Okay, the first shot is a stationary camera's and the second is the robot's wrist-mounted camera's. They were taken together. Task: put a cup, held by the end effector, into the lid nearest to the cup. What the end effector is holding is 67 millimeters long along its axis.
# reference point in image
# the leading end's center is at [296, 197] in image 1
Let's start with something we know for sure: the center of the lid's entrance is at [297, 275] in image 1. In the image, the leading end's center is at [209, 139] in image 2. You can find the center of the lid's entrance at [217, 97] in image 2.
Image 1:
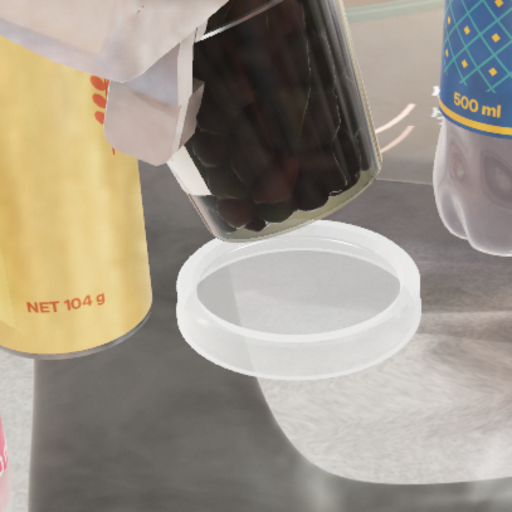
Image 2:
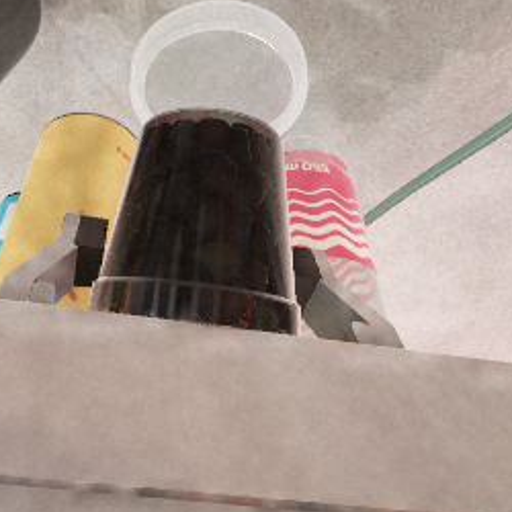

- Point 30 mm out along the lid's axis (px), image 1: [295, 179]
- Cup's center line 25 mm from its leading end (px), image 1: [261, 114]
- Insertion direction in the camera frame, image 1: [0.04, 0.81, 0.58]
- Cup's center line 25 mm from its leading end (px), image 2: [203, 206]
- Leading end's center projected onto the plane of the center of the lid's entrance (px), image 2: [210, 98]
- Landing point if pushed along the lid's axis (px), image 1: [297, 270]
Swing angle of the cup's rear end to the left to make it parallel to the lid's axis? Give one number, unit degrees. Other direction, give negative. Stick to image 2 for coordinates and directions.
-5
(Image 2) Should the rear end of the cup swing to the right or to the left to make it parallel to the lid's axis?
Right
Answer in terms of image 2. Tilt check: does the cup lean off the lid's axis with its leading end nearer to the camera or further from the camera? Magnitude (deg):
21° nearer
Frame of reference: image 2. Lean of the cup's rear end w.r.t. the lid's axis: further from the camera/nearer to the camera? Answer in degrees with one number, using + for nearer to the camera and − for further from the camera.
-21
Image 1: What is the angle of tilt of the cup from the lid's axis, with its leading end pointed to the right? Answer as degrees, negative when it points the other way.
21
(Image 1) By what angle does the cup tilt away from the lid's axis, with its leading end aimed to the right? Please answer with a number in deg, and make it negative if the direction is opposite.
21
